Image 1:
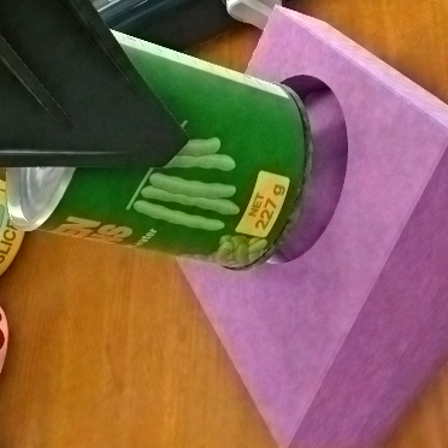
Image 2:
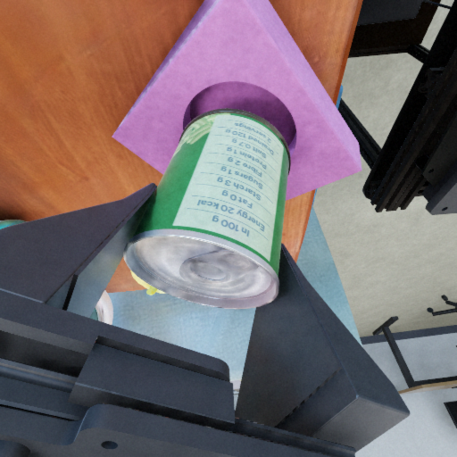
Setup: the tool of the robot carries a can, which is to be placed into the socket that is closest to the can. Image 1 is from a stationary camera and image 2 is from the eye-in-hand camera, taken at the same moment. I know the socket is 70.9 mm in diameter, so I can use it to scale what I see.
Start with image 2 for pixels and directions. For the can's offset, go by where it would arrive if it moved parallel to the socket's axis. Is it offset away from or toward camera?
Away
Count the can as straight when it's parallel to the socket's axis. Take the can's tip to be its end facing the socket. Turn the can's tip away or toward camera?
toward
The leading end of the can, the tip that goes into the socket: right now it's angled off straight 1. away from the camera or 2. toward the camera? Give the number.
1
